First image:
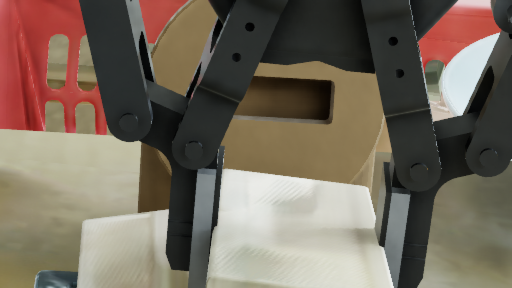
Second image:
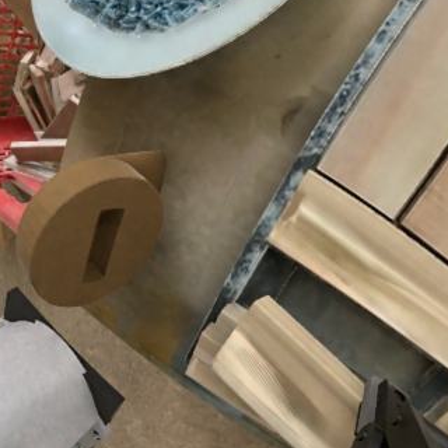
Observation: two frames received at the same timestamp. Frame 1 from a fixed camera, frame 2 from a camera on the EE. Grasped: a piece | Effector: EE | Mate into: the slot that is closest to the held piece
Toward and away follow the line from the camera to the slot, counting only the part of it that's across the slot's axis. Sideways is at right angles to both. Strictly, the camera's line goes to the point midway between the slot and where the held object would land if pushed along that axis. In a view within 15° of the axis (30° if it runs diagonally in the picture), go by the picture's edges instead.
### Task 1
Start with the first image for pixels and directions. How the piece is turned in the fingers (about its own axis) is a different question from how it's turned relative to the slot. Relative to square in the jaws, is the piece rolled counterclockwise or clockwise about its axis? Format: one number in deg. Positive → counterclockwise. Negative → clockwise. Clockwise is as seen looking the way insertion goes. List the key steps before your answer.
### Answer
Across its leading end, its midline runs from [218, 189] to [366, 208]
Square in the fingers, that would run from [217, 191] to [366, 206]
So it's rolled about 2° clockwise
Answer: -2
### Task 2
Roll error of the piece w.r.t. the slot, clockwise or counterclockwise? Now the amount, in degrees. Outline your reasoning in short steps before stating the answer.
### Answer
Across its leading end, its midline runs from [218, 189] to [366, 208]
Matched to the slot, that would run from [217, 194] to [367, 203]
So it's rolled about 4° clockwise
Answer: 4° clockwise
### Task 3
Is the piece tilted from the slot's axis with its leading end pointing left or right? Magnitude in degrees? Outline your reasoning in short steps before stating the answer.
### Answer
Leading end at [292, 198]
50 mm back along its center line: [294, 232]
If it were straight, that would be at [302, 222]
The difference has a component of 7.7 px left
At about 3.44 px/mm, that's 7.7 / 3.44 = 2.2 mm
Its tail end leans asin(2.2 / 50) = 3° that way, so its leading end points right
Answer: 3° right
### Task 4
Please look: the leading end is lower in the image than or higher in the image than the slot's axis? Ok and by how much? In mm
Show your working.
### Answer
Leading end at [292, 198], slot at [265, 98]
Gap along the axis ≈ 84.4 mm
Pushed straight in, it lands at [278, 166]
Its miss has a component of 67.4 px down in the image
Scale that way ≈ 2.8 px/mm
Offset = 67.4 / 2.8 = 24.1 mm
Answer: 24.1 mm lower
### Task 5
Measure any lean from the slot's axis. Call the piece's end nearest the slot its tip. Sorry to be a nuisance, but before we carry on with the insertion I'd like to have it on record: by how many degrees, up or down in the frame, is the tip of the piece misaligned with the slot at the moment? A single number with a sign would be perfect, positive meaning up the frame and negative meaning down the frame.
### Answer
+3°
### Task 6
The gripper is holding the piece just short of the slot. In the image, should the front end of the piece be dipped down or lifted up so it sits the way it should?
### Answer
down
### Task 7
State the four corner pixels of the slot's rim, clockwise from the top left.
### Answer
[197, 72], [335, 80], [332, 124], [195, 117]
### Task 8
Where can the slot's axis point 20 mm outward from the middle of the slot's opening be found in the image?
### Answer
[267, 103]
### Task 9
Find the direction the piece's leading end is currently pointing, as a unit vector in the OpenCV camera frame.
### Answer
[0.01, -0.17, 0.99]
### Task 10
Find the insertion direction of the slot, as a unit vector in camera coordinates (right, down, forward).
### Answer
[-0.04, -0.11, 0.99]
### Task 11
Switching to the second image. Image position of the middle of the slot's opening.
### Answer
[101, 247]
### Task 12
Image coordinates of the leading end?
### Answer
[236, 332]
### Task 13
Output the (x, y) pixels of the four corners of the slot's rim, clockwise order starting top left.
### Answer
[100, 210], [125, 207], [103, 278], [81, 284]
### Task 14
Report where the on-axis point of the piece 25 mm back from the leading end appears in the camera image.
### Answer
[274, 367]
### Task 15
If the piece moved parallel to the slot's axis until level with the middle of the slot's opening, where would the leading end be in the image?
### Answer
[138, 232]
